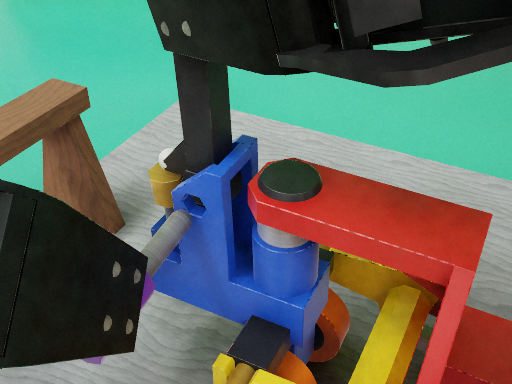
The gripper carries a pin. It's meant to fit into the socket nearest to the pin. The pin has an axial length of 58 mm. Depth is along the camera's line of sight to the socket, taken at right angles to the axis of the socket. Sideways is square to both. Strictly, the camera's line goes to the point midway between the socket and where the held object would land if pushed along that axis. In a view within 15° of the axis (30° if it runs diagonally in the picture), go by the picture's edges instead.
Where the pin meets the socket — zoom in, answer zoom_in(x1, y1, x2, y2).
zoom_in(100, 180, 210, 290)
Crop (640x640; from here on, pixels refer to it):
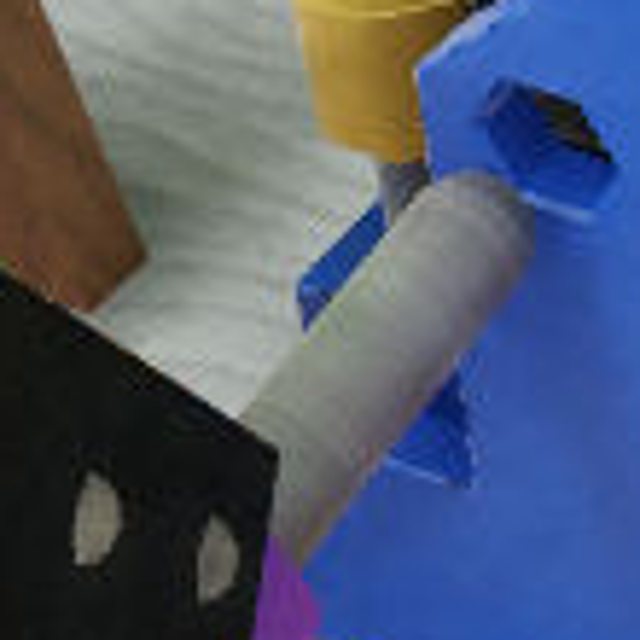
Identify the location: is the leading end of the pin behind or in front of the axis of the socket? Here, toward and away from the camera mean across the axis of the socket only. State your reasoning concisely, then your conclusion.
Leading end at [493, 208], socket at [546, 150]
Gap along the axis ≈ 1.4 mm
Pushed straight in, it lands at [506, 194]
Its miss has a component of 59.3 px away from the viewer
Scale that way ≈ 10.39 px/mm
Offset = 59.3 / 10.39 = 5.7 mm
Answer: behind
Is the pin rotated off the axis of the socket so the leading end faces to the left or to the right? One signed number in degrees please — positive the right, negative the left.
-4
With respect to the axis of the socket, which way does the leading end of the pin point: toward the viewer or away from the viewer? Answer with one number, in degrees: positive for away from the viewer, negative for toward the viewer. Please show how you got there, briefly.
If it were straight, the pin would be seen about 53° from end-on
It's seen about 54° from end-on
Its rear end leans 54 - 53 = 1° away from the viewer, so its leading end points toward the viewer
Answer: -1
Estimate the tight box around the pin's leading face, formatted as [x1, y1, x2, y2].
[442, 161, 545, 253]
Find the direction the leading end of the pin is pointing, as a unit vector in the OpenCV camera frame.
[0.43, -0.61, 0.66]
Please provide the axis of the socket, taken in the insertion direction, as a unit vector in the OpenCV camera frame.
[0.46, -0.55, 0.69]
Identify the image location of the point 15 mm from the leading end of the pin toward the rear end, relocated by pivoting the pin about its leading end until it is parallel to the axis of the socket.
[350, 361]
